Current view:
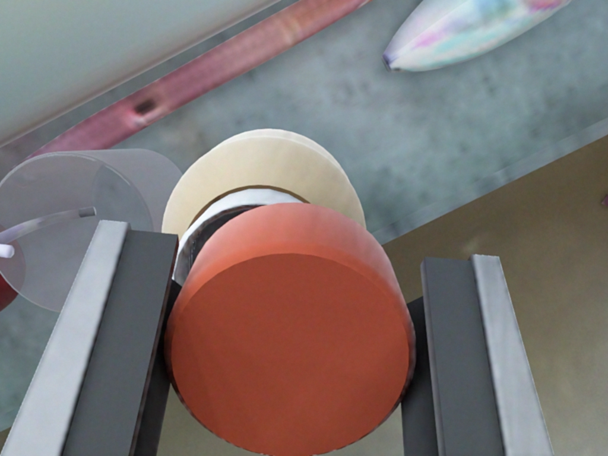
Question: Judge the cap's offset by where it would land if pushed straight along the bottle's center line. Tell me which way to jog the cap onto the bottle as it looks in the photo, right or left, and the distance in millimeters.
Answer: Left, 7.7 millimeters
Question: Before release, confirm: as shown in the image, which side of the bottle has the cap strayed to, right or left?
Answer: Right
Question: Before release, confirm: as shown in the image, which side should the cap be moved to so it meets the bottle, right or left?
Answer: Left
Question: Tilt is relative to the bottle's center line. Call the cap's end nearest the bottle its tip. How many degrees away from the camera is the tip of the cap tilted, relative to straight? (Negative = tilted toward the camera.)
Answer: -9°
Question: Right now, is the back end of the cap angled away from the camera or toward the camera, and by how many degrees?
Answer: Away from the camera, 9 degrees
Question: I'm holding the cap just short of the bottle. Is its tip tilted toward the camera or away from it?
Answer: Toward the camera.
